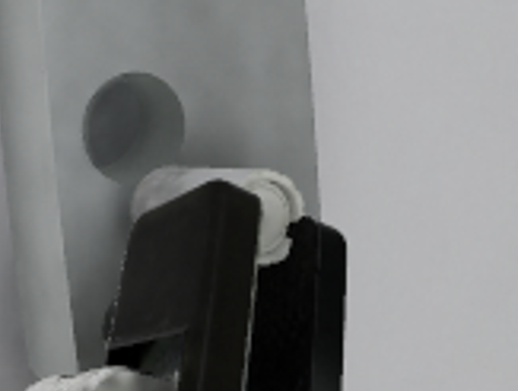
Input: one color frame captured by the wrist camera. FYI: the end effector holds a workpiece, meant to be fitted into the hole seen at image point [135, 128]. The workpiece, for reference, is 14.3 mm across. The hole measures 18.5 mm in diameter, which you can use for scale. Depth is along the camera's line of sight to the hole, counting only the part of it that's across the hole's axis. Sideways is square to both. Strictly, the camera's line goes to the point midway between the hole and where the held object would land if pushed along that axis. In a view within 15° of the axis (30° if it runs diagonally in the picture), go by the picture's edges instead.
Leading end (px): [168, 209]
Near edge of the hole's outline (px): [85, 110]
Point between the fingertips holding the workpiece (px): [238, 226]
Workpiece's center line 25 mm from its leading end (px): [255, 217]
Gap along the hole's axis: 1 mm
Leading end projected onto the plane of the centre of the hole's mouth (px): [165, 207]
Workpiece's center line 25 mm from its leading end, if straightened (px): [254, 241]
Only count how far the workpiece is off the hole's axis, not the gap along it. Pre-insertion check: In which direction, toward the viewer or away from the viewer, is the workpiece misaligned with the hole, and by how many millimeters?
Away from the viewer, 10 mm
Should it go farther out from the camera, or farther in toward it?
Farther in toward the camera, 10 mm.
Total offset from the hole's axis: 15 mm
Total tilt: 8°
